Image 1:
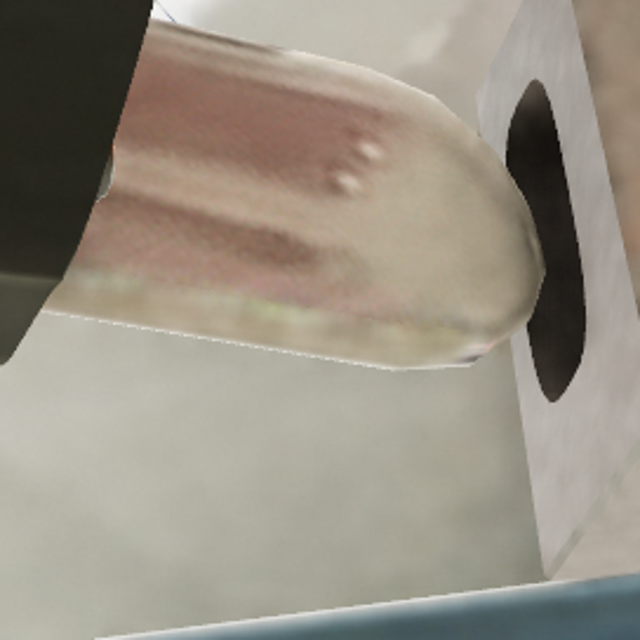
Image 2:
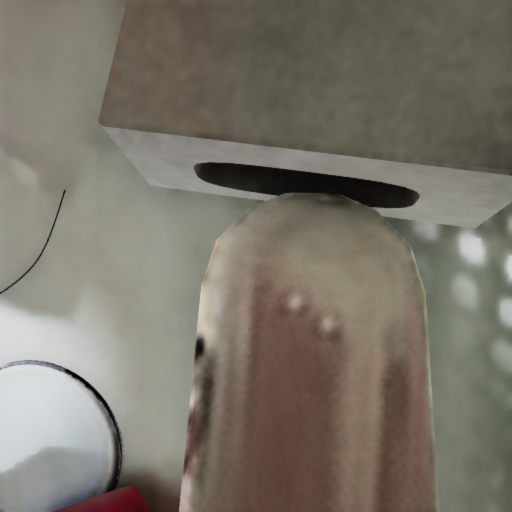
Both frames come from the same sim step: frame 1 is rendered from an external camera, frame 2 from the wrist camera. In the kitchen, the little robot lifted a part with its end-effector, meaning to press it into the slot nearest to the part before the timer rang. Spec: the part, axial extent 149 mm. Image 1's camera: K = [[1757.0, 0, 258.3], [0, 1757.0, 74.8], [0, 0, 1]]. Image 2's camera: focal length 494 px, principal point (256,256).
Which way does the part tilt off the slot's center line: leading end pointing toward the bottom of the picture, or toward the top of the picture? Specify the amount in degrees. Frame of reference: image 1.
Down, 1°
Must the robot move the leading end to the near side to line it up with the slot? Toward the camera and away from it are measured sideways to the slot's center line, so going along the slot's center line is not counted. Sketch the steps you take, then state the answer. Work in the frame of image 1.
Image 1: leading end at (528,240), slot at (542,231)
Image 2: leading end at (312,197), slot at (303,186)
Let g be the gap along the axis, d the offset away from image 1's camera, and s the offset downward in image 1
s ≈ 1.1 mm
In image 1 it looks 1.1 mm out along the axis: 0.94 g + 0.35 d = 1.1
In image 2 it looks 1.8 mm across the axis (right is positive): -0.68 d + 0.74 s = 1.8
Solving: g = 1.7 mm, d = -1.4 mm
=> No
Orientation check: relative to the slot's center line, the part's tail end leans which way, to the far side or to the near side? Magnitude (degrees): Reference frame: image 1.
Near side, 11°
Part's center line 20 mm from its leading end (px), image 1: (343,203)
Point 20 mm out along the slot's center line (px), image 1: (346,196)
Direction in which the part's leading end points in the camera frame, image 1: [0.91, 0.21, 0.36]
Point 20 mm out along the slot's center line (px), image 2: (285,305)
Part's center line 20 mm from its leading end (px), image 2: (310,316)
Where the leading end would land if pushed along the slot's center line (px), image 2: (314,187)
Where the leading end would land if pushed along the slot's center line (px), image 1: (545,243)
